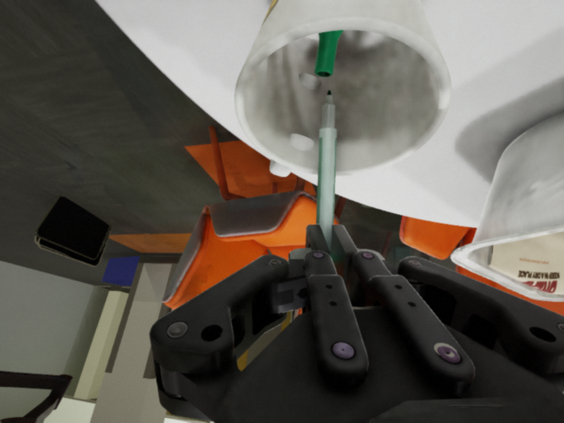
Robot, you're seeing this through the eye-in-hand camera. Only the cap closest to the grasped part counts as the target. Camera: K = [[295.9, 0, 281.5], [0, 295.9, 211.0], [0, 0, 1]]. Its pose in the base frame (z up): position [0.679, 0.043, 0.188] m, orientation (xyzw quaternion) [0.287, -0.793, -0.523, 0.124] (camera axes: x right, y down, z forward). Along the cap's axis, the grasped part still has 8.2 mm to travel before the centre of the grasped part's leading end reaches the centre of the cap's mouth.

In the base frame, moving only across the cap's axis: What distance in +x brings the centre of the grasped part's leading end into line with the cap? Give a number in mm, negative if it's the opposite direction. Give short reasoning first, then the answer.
Move right ≈ -4.4 mm, along [-0.80, -0.60, 0.06]
Move away from the camera ≈ 0.1 mm, along [-0.54, 0.65, -0.53]
x: -4.4 × -0.8 + 0.1 × -0.54 = 3.5 mm
Answer: +3.5

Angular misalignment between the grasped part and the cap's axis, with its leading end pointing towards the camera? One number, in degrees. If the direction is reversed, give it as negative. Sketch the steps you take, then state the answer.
If it were straight, the grasped part would be seen about 74° from end-on
It's seen about 73° from end-on
Its tail end leans 74 - 73 = 1° towards the camera, so its leading end points away from the camera
Answer: -1

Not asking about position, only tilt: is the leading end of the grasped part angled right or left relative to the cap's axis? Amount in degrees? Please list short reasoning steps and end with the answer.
Leading end at (329, 90)
50 mm back along its center line: (326, 180)
If it were straight, that would be at (316, 179)
The difference has a component of 9.8 px right
At about 1.75 px/mm, that's 9.8 / 1.75 = 5.6 mm
Its tail end leans asin(5.6 / 50) = 6° that way, so its leading end points left
Answer: left, 6°

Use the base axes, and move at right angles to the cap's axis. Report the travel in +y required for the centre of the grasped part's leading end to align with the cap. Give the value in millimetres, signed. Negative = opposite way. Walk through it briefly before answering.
Move right ≈ -4.4 mm, along [-0.80, -0.60, 0.06]
Move away from the camera ≈ 0.1 mm, along [-0.54, 0.65, -0.53]
y: -4.4 × -0.6 + 0.1 × 0.65 = 2.7 mm
Answer: +2.7

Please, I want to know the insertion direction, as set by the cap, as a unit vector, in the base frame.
[0.28, -0.46, -0.84]

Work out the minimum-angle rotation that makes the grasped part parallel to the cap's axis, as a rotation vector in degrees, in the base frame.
[-5, 3, -3]

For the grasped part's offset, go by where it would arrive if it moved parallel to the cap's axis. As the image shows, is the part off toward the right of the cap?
Yes

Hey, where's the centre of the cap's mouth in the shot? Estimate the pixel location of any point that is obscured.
(323, 74)

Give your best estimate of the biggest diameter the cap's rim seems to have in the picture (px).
13 px

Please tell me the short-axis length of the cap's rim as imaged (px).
4 px

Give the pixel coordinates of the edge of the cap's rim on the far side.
(323, 76)

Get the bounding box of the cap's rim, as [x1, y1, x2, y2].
[317, 71, 330, 76]

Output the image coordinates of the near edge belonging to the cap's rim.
(323, 71)

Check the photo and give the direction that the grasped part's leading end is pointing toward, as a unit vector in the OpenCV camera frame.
[0.02, -1.00, -0.09]

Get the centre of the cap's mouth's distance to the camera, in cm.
18.2 cm

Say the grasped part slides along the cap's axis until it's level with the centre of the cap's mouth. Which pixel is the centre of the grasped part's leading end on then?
(331, 74)

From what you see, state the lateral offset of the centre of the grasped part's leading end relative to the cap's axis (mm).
4.4 mm
